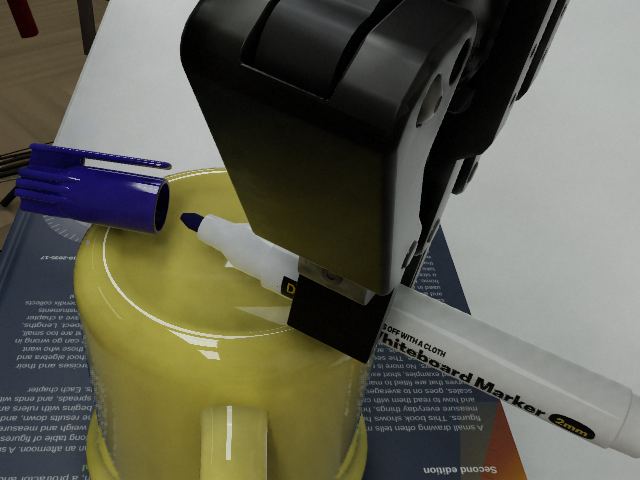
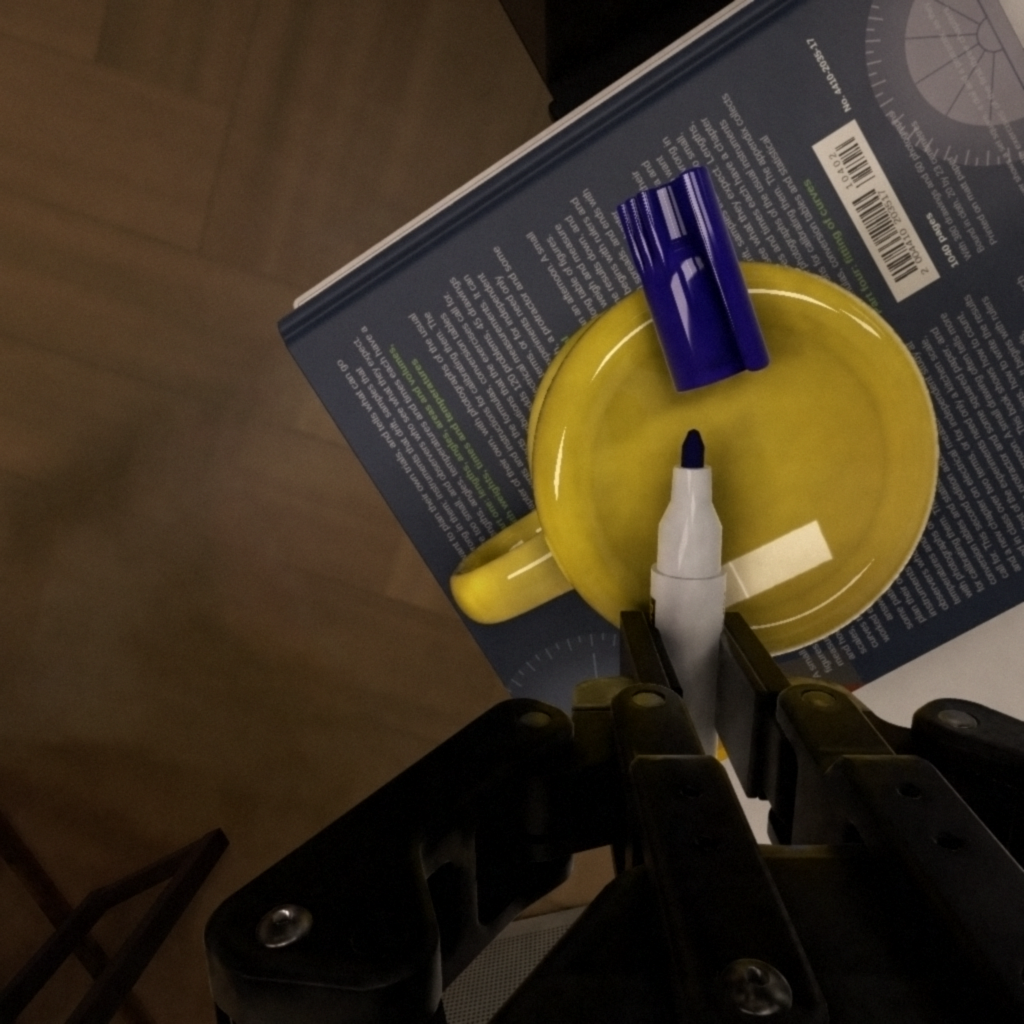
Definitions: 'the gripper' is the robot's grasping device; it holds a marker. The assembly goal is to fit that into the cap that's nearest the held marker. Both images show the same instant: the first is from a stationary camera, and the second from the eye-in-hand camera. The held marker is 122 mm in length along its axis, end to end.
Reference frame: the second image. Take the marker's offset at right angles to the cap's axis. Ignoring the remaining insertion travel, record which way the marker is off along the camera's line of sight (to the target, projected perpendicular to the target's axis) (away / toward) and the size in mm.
Toward, 5 mm

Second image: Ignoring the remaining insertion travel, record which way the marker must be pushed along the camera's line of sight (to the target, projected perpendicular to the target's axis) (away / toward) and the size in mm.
Away, 5 mm

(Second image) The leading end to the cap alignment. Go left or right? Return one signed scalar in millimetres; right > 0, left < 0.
7

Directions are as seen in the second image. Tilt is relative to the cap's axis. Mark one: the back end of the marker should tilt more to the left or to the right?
right

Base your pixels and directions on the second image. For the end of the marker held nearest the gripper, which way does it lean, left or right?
left
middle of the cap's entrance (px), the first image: (162, 207)
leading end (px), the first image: (180, 215)
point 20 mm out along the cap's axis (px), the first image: (234, 219)
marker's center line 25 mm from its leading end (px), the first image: (263, 254)
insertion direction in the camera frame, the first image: [-0.99, -0.17, 0.02]
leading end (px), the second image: (693, 428)
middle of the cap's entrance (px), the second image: (714, 379)
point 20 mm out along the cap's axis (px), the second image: (745, 474)
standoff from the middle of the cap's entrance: 7 mm
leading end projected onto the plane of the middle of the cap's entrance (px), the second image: (682, 393)
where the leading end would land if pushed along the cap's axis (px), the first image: (153, 210)
